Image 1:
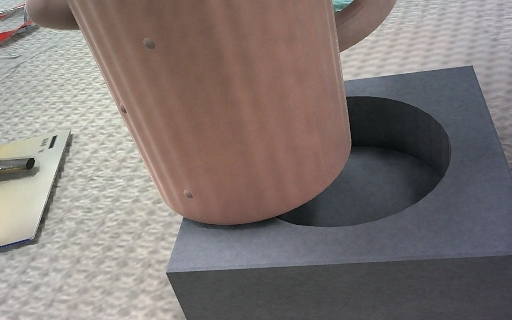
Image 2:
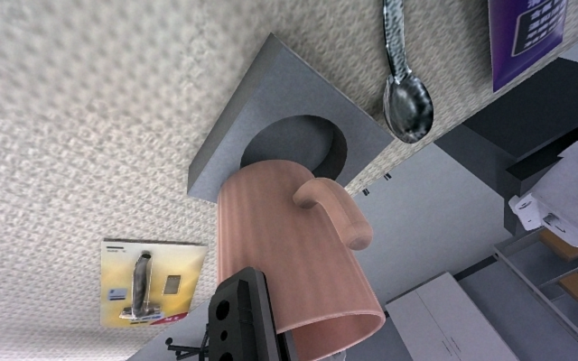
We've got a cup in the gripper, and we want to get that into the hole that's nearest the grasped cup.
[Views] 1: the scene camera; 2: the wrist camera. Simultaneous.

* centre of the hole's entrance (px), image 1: (339, 152)
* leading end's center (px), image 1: (252, 158)
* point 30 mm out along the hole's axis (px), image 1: (328, 81)
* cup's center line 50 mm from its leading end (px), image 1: (216, 37)
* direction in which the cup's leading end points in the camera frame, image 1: [0.23, 0.79, 0.57]
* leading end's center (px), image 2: (269, 197)
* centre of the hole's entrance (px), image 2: (295, 166)
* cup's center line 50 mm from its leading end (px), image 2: (283, 257)
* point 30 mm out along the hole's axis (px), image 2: (309, 196)
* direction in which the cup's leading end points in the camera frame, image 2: [-0.23, -0.67, 0.70]
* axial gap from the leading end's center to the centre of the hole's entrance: 1.1 mm
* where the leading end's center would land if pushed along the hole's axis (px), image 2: (268, 196)
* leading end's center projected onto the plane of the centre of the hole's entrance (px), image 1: (253, 160)
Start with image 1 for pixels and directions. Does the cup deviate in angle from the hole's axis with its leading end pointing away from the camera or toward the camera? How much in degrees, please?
toward, 0.6°
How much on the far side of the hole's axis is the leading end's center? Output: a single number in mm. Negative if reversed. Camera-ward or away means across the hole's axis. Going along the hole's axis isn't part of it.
6.5
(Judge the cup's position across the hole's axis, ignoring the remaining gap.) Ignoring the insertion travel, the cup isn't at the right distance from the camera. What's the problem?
It's too far from the camera.
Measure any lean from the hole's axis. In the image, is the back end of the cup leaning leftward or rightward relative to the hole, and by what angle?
Leftward, 1.6°
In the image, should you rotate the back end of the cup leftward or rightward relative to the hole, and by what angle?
Rightward, 1.6°
